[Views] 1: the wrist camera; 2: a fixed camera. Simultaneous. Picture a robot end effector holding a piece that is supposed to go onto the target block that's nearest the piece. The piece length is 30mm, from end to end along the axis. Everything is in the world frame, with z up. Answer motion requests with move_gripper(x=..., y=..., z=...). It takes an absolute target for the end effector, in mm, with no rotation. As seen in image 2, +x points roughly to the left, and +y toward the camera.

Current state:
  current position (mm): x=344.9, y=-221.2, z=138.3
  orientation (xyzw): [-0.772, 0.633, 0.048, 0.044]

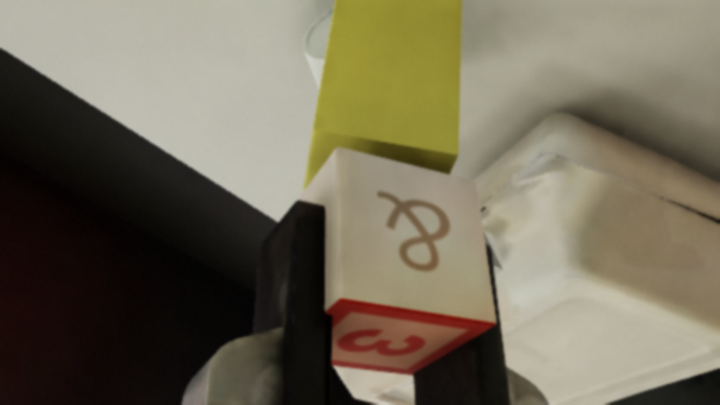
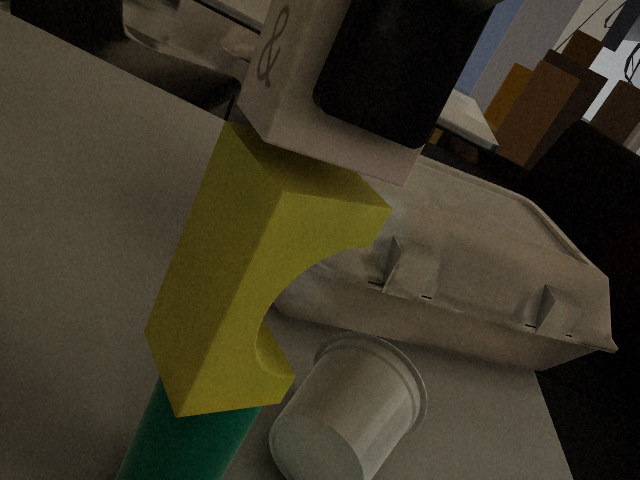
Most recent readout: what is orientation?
[-0.772, 0.633, 0.048, 0.044]
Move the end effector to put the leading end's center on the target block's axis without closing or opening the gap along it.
move_gripper(x=344.4, y=-220.9, z=138.3)
